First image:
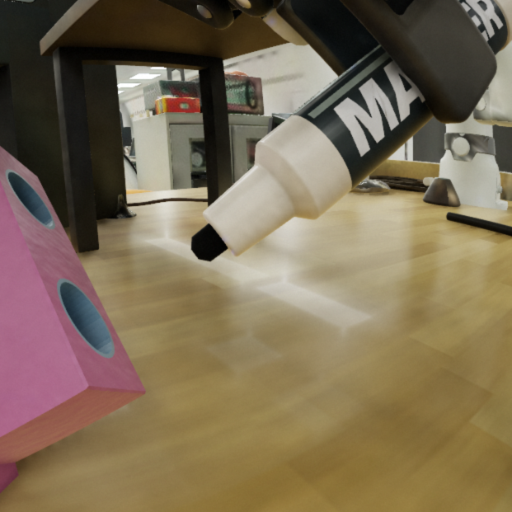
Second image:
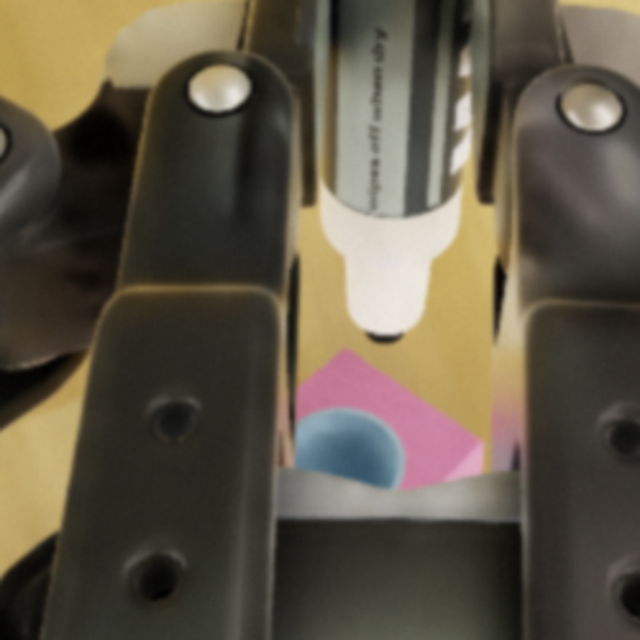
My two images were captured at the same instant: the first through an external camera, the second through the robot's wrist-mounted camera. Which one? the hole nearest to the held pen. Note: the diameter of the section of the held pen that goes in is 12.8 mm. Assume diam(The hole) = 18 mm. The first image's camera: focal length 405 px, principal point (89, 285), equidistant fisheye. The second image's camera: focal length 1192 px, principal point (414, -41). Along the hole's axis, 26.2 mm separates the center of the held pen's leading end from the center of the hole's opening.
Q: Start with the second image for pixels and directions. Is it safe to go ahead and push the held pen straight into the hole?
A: Not yet. Swing the held pen's rear end 4° away from the viewer, pivoting on its leading end. Move the held pen 6.1 mm to the left. Then guide it straight in.
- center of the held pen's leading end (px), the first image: (194, 254)
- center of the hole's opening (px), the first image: (87, 317)
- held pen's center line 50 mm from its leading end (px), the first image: (380, 103)
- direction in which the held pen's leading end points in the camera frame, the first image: [-0.75, 0.60, 0.28]
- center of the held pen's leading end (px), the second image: (384, 334)
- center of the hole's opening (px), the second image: (339, 460)
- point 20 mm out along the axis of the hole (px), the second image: (340, 365)
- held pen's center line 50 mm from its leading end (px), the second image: (398, 46)
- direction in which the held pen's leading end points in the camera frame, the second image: [-0.05, 0.85, 0.53]
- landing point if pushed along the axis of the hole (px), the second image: (379, 462)
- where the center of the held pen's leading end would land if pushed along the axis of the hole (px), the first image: (83, 328)
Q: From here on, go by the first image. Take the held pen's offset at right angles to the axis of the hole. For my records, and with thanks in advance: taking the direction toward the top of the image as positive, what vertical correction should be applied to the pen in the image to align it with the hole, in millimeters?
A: +1.6 mm
